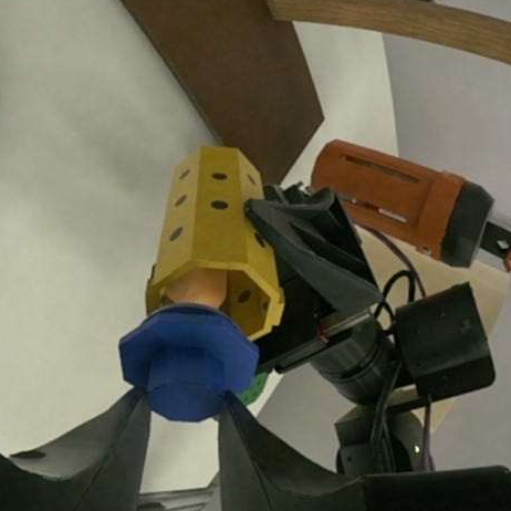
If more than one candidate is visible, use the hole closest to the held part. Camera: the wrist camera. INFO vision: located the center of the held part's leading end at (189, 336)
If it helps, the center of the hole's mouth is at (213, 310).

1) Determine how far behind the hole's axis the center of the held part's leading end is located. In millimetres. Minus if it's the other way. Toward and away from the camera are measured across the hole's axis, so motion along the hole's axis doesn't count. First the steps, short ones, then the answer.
Leading end at (189, 336), hole at (213, 310)
Gap along the axis ≈ 9.1 mm
Pushed straight in, it lands at (190, 318)
Its miss has a component of 9.2 px away from the viewer
Scale that way ≈ 1.88 px/mm
Offset = 9.2 / 1.88 = 4.9 mm
Answer: 4.9
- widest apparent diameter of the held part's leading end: 99 px
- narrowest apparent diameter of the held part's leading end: 65 px
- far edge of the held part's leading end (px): (189, 366)
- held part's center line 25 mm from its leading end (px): (185, 393)
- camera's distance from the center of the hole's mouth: 15.4 cm
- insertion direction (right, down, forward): [0.04, -0.73, 0.68]
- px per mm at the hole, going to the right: 2.7
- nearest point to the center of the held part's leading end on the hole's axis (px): (213, 328)
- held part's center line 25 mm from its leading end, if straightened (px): (185, 393)
